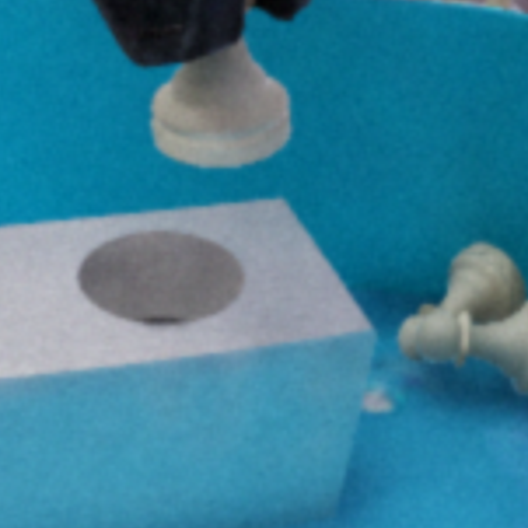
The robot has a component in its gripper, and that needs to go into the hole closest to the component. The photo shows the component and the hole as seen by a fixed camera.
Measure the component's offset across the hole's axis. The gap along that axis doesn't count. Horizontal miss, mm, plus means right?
7 mm

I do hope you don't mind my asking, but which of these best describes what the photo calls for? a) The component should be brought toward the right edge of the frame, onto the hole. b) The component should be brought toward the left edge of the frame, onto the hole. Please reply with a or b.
b

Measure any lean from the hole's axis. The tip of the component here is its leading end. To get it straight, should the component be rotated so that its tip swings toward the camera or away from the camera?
Toward the camera

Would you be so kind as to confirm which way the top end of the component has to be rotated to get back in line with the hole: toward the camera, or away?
Away

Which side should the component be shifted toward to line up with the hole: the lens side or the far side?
the lens side

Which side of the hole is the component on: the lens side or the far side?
the far side

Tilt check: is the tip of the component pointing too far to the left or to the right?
right

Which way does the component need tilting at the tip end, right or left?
Left
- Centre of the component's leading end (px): (222, 133)
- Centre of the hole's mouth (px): (161, 274)
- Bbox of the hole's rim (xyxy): [78, 231, 244, 324]
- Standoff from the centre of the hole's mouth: 1.9 cm
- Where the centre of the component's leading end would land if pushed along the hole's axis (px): (214, 268)
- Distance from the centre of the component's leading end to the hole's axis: 0.7 cm
